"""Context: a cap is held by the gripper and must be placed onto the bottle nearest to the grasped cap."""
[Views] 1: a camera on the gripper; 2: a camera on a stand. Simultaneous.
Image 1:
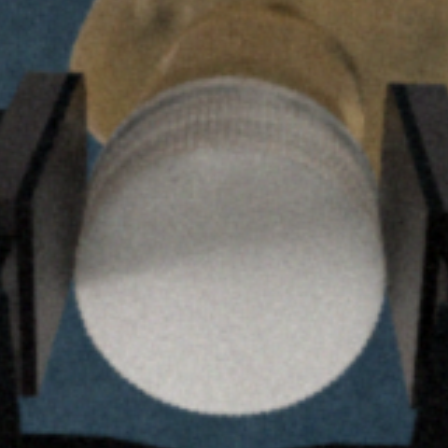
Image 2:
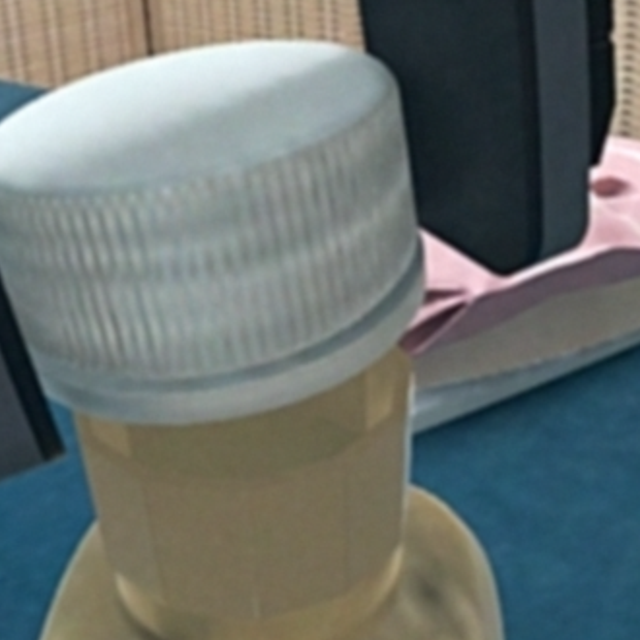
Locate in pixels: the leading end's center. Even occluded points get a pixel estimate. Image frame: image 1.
(232, 213)
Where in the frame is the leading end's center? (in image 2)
(219, 293)
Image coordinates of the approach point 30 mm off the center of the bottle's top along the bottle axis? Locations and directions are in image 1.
(207, 277)
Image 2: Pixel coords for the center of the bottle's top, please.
(240, 378)
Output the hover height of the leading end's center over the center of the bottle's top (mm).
7 mm
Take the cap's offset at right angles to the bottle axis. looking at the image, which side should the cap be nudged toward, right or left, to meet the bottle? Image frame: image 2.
right
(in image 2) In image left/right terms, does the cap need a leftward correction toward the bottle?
No
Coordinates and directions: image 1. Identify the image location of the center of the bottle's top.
(239, 167)
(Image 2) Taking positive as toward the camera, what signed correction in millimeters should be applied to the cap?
+3 mm
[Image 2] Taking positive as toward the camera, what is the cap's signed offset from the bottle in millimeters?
-3 mm
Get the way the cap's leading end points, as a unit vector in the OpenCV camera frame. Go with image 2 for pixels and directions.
[0.19, 0.85, 0.50]
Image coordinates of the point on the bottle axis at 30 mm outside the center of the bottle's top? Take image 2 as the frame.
(208, 56)
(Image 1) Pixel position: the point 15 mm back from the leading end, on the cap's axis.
(229, 271)
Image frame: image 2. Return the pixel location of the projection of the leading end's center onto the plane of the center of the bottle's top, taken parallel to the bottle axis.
(226, 362)
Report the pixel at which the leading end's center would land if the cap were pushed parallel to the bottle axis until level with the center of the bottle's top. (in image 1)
(239, 188)
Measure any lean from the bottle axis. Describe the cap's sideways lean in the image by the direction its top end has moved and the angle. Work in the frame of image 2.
Left, 6°
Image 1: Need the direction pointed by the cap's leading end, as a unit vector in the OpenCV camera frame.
[0.02, -0.33, 0.95]
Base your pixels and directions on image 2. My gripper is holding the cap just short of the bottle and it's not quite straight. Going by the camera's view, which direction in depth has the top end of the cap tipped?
Toward the camera
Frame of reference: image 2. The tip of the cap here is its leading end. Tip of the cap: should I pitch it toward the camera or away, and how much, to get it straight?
Toward, 2°
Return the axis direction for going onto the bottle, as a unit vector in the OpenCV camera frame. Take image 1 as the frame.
[0.12, -0.32, 0.94]
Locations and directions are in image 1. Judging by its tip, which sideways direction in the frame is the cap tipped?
Left
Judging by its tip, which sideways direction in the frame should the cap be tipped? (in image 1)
Right
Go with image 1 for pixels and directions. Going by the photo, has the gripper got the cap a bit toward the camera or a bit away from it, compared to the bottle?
A bit away from the camera, 3 mm.
